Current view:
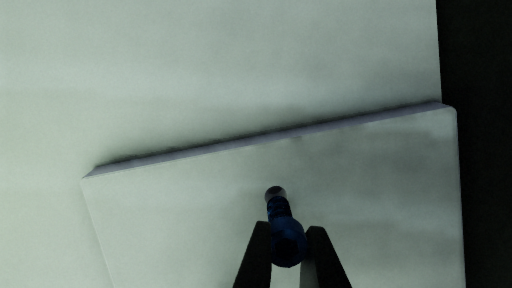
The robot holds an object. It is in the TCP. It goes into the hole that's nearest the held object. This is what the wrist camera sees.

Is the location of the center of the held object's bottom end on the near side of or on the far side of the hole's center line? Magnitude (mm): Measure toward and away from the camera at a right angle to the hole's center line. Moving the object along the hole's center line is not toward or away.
Near side, 3 mm

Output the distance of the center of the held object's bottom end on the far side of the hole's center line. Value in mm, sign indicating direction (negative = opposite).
-3

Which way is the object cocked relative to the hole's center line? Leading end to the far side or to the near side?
Near side

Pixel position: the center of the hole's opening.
[276, 196]

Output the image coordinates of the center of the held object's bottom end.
[277, 205]

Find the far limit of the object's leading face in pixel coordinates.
[280, 215]

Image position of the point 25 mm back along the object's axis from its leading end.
[285, 242]

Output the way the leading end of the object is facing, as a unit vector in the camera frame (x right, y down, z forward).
[-0.03, -0.28, 0.96]

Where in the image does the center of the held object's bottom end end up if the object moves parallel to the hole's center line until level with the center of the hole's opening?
[274, 188]

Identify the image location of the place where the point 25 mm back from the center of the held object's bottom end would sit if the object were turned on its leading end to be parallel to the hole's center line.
[285, 240]

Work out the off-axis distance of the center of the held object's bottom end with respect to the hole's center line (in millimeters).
3 mm
